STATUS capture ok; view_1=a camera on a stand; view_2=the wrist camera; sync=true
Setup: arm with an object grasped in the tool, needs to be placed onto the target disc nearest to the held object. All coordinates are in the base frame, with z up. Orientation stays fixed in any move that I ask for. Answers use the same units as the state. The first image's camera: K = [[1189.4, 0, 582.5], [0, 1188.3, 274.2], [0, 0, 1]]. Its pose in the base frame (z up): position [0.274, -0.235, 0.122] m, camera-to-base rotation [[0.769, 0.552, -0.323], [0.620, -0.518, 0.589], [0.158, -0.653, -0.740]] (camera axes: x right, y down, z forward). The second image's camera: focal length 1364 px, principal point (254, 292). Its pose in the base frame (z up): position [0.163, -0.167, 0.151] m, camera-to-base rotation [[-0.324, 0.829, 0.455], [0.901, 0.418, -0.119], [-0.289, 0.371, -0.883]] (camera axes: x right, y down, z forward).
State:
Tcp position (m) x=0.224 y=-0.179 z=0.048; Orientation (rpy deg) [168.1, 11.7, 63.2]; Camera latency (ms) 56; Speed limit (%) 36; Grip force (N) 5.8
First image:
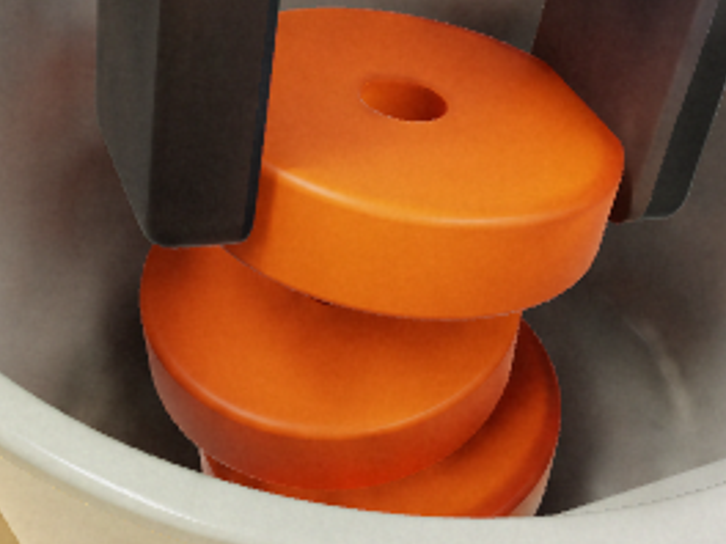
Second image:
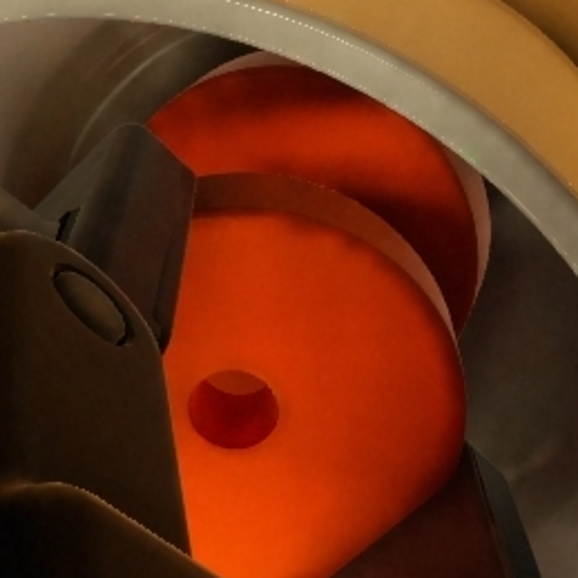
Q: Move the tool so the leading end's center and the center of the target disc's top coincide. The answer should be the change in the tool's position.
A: x=-0.005 y=-0.002 z=-0.013
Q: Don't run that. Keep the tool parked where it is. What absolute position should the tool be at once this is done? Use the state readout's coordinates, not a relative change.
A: x=0.224 y=-0.179 z=0.048
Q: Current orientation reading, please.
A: [168.1, 11.7, 63.2]
